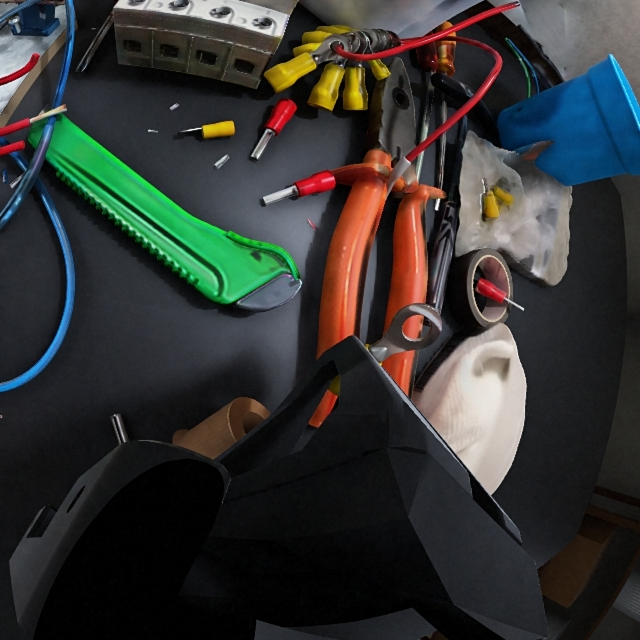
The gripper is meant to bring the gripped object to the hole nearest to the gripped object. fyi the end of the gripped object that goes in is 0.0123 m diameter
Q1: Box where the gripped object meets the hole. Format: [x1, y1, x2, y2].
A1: [190, 240, 450, 500]
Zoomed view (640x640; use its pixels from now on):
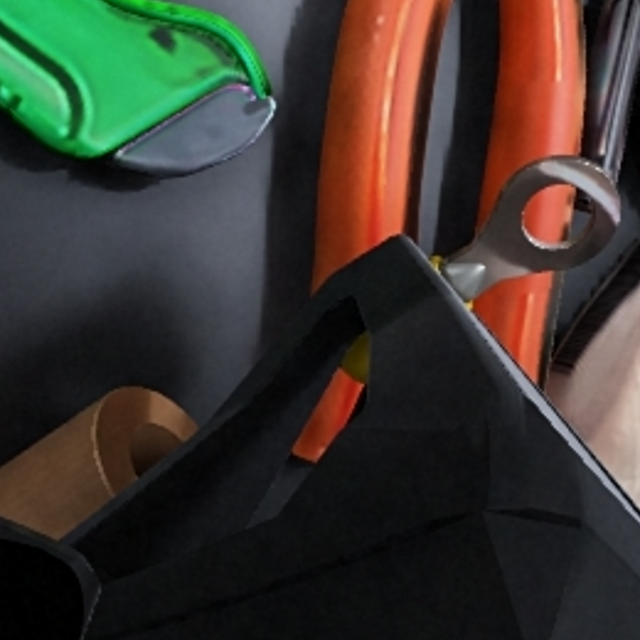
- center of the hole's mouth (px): (167,468)
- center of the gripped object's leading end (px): (348,348)
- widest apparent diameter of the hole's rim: 102 px
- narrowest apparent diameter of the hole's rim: 59 px
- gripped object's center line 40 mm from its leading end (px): (581,199)
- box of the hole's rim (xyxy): [129, 423, 203, 514]
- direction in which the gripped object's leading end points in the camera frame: [-0.75, 0.55, 0.37]
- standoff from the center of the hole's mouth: 32 mm
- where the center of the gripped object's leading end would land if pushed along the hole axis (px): (194,444)
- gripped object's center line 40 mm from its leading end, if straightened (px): (579,193)
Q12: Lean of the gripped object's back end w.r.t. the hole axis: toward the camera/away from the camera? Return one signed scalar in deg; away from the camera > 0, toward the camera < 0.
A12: -5
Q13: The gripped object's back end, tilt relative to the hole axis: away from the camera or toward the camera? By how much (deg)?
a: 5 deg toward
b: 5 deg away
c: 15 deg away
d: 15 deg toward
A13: a
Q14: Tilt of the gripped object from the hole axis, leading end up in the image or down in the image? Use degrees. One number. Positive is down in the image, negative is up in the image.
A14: -1
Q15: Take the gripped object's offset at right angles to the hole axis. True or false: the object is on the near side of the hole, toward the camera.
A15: False
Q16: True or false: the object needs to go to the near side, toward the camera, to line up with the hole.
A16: True
